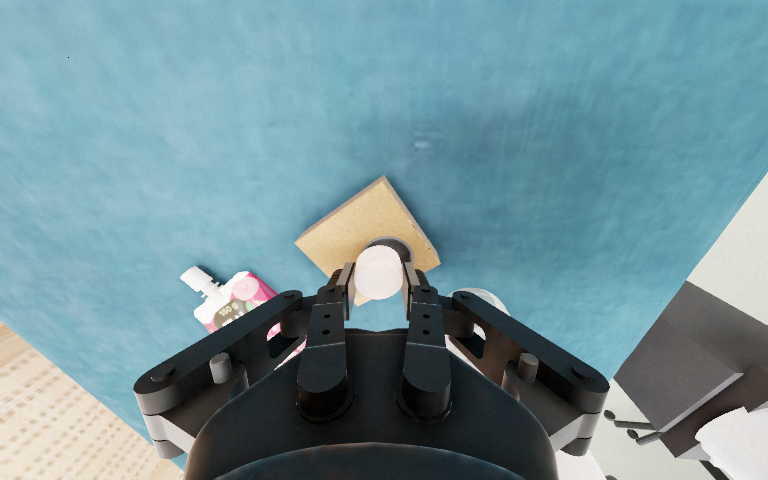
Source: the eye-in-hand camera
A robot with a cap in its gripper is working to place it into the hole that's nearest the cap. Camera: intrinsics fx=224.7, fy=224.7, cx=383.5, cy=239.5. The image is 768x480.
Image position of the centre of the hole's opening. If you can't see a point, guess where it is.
(386, 259)

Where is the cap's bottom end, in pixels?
(378, 264)

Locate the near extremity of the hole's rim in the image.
(389, 238)

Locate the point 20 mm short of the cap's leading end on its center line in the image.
(378, 281)

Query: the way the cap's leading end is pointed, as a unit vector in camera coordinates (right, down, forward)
[-0.02, -0.48, 0.87]

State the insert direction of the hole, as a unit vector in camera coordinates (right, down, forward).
[0.04, -0.48, 0.88]

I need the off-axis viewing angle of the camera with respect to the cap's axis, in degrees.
35.1°

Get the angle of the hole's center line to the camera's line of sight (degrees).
33.7°

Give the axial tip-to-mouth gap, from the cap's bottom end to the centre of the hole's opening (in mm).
9.9 mm

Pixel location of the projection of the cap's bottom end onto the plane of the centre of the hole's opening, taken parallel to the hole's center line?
(379, 256)

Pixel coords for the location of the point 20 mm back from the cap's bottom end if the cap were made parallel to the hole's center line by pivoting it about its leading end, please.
(376, 281)

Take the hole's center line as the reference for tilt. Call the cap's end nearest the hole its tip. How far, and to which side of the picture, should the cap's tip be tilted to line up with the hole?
3.6° to the right

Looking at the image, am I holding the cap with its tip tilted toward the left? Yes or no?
Yes

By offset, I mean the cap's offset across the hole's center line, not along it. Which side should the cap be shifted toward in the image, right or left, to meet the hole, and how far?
Right, 6.0 mm

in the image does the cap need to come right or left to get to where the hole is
right
